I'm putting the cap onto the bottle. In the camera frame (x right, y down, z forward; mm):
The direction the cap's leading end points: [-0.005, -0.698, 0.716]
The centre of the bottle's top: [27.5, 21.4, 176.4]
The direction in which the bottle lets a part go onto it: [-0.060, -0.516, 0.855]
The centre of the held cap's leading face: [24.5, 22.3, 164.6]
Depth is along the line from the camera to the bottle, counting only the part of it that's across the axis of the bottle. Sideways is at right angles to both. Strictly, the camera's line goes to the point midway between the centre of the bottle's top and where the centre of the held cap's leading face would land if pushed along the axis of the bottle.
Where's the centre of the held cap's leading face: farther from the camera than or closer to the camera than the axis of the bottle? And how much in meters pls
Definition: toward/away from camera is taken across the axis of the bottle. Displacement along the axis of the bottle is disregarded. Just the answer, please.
0.006 m closer
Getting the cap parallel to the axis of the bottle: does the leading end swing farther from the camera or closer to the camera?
Farther
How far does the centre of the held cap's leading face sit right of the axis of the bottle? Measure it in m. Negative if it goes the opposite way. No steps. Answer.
-0.002
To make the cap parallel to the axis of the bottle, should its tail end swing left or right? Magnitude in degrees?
7° right
